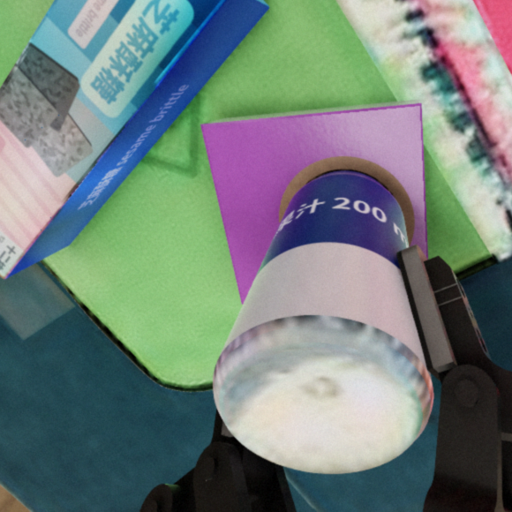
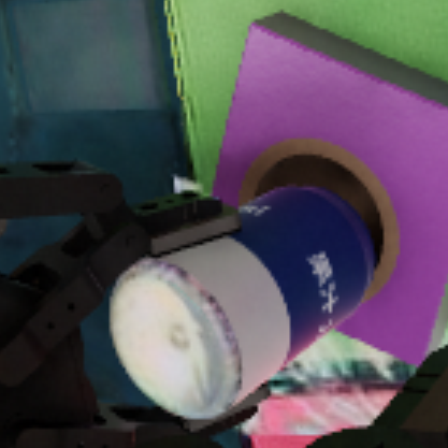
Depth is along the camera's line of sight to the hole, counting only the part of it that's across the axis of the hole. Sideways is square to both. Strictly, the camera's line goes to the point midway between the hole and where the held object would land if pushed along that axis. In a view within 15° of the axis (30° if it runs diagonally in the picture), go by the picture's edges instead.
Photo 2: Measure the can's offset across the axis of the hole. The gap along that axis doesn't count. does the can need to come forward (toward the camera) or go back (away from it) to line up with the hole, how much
back, 2 mm

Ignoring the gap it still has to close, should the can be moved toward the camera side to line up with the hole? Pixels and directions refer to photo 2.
No

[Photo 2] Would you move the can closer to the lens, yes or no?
No

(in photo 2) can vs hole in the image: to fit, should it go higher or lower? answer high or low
high

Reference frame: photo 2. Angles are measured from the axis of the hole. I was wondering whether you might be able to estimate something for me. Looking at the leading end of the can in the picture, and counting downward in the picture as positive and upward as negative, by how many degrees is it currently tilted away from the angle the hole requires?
+4.9°

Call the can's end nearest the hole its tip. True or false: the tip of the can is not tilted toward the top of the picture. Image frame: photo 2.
True

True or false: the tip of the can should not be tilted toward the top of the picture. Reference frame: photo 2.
False

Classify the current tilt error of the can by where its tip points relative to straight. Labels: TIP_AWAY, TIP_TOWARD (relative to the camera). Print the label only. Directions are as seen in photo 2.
TIP_TOWARD
